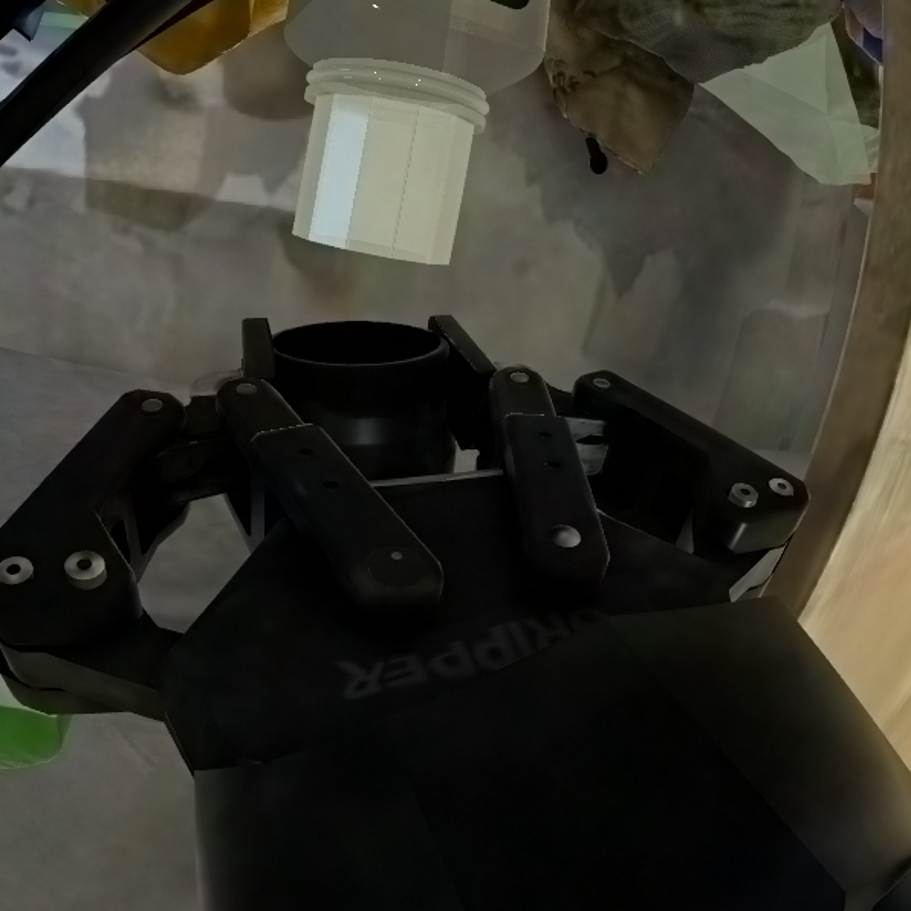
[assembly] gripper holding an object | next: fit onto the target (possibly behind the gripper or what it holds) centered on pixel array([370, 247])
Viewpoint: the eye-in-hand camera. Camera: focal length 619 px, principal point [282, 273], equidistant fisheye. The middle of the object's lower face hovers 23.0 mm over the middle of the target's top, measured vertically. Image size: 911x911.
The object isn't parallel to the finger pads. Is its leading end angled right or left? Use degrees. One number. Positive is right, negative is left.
-1
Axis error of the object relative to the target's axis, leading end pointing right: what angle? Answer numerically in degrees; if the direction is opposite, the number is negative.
-11
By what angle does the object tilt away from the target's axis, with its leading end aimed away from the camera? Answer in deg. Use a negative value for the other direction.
-2
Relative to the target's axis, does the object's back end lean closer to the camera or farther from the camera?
farther
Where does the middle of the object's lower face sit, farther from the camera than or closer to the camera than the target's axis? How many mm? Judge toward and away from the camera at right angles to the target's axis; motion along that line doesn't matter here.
Unclear from this view: somewhere between 11 mm closer and 10 mm farther. I'd look again from closer, or from another side.
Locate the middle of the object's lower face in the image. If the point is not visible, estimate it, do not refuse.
[356, 339]
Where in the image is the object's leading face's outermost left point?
[264, 338]
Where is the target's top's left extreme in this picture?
[292, 232]
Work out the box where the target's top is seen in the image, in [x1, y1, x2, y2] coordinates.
[294, 232, 448, 265]
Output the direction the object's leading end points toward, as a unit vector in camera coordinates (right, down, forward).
[-0.03, -0.99, -0.15]
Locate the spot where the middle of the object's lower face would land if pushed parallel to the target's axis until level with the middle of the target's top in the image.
[373, 250]
